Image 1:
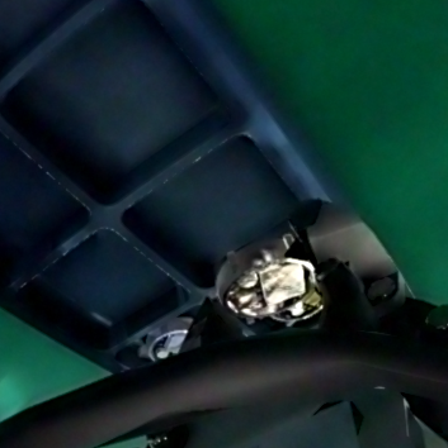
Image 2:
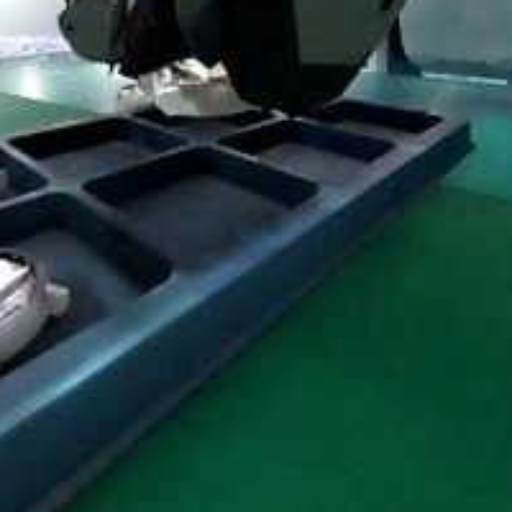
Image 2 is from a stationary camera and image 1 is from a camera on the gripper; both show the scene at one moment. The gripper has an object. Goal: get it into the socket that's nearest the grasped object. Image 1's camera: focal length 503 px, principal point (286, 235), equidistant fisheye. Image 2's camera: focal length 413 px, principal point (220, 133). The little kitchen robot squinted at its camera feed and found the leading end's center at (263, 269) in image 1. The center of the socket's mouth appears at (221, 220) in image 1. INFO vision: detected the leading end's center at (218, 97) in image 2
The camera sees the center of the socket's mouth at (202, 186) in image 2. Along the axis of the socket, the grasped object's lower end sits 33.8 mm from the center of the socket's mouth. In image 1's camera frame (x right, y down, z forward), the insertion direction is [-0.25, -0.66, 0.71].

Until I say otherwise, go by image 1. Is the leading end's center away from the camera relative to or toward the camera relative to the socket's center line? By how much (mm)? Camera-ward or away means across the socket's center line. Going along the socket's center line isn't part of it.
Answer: Toward, 1.0 mm
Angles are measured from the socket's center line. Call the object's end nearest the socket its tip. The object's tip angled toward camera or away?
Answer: toward
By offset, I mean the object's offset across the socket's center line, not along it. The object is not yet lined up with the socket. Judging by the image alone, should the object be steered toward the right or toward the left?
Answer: Toward the left
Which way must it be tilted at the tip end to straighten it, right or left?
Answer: right
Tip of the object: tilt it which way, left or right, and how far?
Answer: 3° to the right
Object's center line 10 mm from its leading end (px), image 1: (271, 291)
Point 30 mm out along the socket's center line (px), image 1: (234, 271)
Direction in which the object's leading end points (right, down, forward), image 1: [-0.31, -0.74, 0.60]
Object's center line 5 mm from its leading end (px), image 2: (216, 81)
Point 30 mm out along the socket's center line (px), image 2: (202, 102)
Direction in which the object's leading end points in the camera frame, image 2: [0.10, 0.92, 0.39]
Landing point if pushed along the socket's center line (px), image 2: (216, 198)
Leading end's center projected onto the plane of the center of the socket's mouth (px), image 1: (245, 212)
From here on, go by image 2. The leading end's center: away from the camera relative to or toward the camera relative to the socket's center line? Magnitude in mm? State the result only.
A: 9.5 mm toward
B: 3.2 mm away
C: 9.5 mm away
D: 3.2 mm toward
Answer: A
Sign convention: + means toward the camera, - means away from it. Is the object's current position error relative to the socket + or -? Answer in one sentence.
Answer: The error is +.
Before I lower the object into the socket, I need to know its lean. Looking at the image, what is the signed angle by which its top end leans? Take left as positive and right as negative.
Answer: 7°
